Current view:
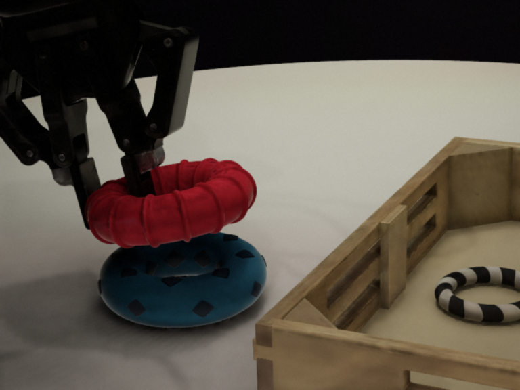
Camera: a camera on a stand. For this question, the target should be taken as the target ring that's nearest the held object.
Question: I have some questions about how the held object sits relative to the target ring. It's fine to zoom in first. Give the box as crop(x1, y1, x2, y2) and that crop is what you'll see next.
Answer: crop(40, 140, 290, 390)
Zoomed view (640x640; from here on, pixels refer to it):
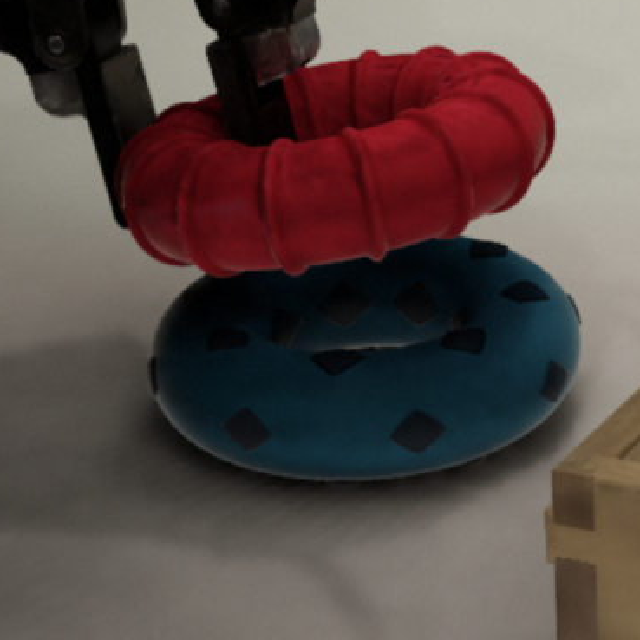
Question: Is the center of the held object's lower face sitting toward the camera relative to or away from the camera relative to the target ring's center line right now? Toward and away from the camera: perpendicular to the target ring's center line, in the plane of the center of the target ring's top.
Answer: toward
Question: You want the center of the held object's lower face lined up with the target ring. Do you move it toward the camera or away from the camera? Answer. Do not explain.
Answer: away
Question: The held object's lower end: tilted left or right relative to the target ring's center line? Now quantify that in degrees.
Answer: right, 7.0 degrees
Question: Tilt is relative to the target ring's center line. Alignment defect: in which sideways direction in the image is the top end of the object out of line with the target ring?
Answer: Left
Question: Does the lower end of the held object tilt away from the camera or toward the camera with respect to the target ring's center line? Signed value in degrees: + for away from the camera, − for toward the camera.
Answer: -5.2
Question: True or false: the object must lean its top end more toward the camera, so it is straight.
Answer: True
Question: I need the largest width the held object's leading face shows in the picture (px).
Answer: 372 px
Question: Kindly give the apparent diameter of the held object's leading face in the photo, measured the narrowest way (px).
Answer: 99 px
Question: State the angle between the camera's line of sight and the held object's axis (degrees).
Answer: 74.2 degrees
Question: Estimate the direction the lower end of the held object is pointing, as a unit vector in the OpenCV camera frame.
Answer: [0.17, 0.95, 0.26]
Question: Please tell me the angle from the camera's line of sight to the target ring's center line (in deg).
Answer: 67.6 degrees
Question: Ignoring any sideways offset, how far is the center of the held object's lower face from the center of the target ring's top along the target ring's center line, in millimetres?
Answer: 18 mm
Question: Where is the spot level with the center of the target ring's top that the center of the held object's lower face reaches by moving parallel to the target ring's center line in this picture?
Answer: (352, 293)
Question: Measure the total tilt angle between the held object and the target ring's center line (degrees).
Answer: 8.8 degrees
